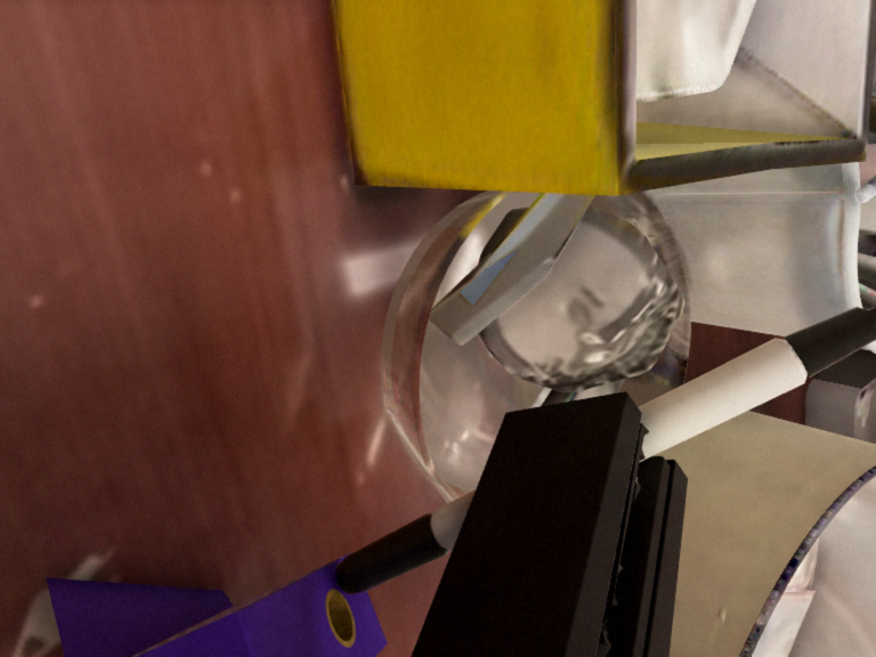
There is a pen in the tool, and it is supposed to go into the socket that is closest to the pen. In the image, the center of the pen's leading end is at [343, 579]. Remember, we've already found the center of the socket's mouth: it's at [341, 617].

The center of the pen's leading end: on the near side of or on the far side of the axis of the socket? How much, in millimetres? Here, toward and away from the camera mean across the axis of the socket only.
far side, 5 mm

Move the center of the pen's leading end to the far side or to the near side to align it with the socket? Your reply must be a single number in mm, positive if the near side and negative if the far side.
5

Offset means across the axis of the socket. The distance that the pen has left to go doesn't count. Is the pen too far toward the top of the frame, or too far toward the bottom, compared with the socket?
Too far toward the top

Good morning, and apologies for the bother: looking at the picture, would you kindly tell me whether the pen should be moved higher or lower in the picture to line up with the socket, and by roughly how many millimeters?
Lower, by 8 mm

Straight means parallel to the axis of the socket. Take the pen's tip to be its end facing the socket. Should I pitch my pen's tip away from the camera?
No.

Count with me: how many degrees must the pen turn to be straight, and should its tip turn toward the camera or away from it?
10 degrees, toward the camera.

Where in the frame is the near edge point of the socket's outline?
[331, 622]

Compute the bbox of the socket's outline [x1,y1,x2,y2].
[328, 594, 352, 641]

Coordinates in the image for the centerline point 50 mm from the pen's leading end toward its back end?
[523, 490]

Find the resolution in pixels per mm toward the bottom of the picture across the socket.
4.6

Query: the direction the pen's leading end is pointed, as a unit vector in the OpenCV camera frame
[-0.82, 0.49, 0.30]

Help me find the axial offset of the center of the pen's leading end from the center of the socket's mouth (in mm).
2 mm

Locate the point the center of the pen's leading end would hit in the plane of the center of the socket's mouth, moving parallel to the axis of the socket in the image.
[337, 582]

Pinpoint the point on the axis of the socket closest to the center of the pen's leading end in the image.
[347, 615]

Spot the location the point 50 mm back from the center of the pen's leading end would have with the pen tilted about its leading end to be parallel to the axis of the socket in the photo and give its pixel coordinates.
[534, 493]
